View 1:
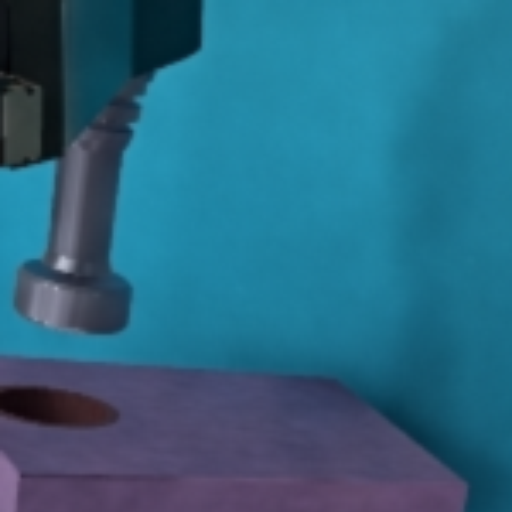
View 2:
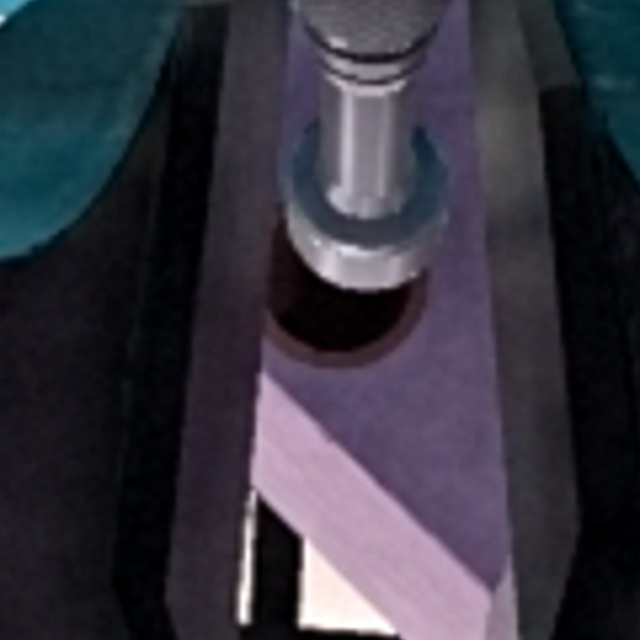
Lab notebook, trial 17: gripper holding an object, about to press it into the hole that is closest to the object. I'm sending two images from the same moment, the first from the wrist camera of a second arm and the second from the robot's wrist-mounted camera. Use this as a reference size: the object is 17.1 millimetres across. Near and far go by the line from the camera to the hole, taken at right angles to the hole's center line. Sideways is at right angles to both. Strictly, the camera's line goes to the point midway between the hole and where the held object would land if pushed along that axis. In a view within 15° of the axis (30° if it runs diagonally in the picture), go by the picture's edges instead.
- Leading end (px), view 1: x=71, y=319
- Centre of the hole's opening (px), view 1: x=49, y=406
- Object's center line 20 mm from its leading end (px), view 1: x=83, y=208
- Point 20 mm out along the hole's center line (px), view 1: x=61, y=300
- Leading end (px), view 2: x=366, y=215
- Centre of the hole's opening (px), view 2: x=335, y=273
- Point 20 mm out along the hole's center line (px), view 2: x=335, y=185
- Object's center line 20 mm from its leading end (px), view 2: x=367, y=115
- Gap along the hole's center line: 17.8 mm
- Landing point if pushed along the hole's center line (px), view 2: x=364, y=292
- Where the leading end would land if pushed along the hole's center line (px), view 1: x=60, y=414
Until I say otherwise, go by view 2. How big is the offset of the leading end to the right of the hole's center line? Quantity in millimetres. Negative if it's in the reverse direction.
3.3
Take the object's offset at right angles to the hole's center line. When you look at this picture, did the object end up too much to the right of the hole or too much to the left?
right
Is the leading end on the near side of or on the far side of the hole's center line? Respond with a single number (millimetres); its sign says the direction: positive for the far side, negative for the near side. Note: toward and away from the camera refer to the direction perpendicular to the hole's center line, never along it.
-2.1
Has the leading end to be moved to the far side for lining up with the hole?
Yes
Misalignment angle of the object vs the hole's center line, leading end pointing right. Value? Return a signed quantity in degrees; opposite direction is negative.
0
